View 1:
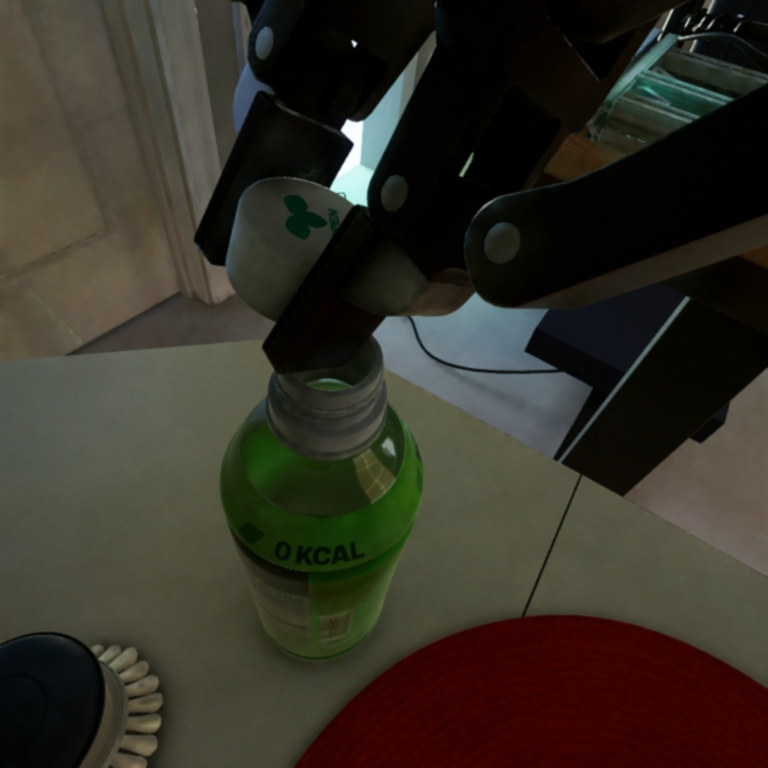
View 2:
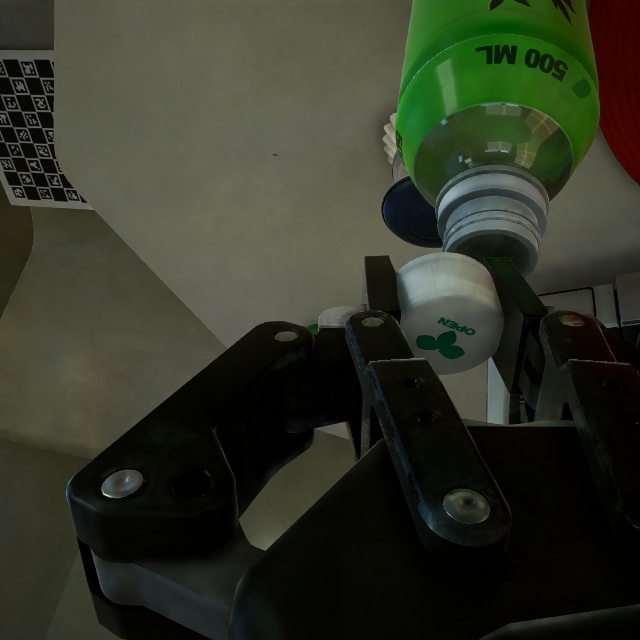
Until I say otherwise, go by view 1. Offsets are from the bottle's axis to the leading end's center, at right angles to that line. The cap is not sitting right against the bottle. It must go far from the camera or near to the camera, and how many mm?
Near to the camera, by 10.7 mm.
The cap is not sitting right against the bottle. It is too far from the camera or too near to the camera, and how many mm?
Too far from the camera, by 10.7 mm.
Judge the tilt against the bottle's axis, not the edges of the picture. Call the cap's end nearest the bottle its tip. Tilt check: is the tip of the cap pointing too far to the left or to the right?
left
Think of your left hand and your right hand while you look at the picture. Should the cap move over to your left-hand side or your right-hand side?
It should move over to the right-hand side.
